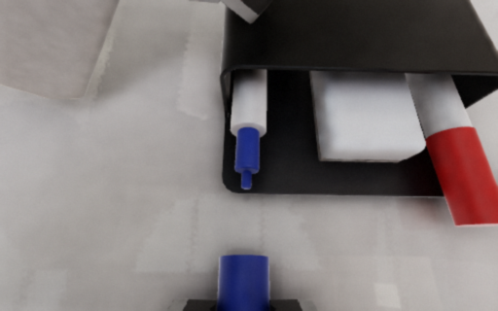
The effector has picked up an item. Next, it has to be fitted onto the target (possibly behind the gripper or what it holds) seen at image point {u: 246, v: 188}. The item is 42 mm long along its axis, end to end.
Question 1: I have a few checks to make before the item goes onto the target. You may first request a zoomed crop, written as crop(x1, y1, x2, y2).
crop(140, 141, 310, 311)
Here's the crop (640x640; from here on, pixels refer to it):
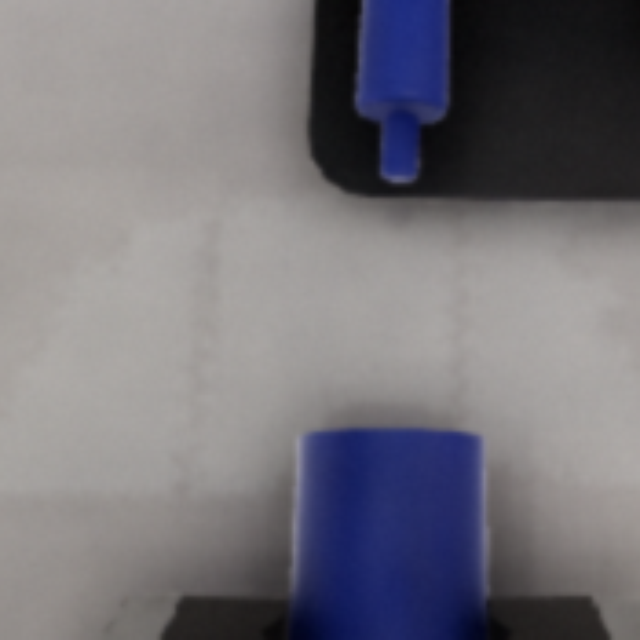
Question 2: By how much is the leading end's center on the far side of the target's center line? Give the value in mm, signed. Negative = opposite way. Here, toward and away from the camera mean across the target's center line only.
-2
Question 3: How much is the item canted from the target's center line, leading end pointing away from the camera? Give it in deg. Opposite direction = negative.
+9
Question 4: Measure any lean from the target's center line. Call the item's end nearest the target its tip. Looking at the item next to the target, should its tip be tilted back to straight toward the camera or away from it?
Its tip should be tilted back toward the camera.
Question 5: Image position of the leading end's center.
(391, 438)
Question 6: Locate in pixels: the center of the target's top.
(399, 179)
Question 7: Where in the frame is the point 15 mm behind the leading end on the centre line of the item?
(389, 617)
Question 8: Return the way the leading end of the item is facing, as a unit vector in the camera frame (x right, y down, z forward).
[0.01, -0.86, 0.50]
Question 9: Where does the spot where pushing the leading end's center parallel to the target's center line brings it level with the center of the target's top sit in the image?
(397, 175)
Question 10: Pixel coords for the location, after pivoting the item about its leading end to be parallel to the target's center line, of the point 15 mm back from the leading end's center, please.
(387, 612)
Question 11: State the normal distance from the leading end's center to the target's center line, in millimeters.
2 mm
